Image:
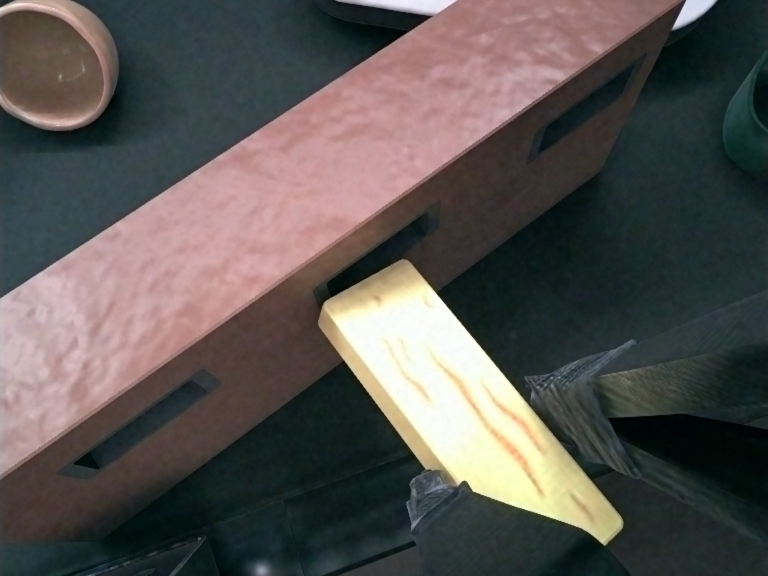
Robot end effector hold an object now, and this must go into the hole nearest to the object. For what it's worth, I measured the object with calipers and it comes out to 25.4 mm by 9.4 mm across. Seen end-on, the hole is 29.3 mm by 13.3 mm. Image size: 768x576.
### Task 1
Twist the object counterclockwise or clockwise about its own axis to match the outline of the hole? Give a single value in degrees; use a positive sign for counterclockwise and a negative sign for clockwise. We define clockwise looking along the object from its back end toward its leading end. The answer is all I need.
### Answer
19

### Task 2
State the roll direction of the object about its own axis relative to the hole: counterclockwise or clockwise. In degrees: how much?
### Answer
clockwise, 19°

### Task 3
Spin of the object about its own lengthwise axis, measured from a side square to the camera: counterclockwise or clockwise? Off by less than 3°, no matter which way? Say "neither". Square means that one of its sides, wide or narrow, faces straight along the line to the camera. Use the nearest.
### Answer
clockwise

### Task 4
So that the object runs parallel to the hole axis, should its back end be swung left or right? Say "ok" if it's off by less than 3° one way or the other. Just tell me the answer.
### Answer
ok

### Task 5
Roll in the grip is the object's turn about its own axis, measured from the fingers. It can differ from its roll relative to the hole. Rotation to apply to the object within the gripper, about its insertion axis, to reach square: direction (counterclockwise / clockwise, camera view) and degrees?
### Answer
counterclockwise, 11°

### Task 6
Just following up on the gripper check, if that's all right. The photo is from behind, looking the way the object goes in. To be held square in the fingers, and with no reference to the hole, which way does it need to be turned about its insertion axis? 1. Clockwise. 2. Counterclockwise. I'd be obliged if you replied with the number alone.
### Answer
2
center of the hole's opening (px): (379, 257)
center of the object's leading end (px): (360, 288)
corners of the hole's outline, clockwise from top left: (325, 283), (428, 210), (427, 233), (332, 302)
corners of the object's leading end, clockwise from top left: (319, 302), (406, 255), (397, 275), (314, 322)
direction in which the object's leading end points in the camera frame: [-0.60, -0.74, 0.30]
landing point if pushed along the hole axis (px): (353, 279)
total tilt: 0°
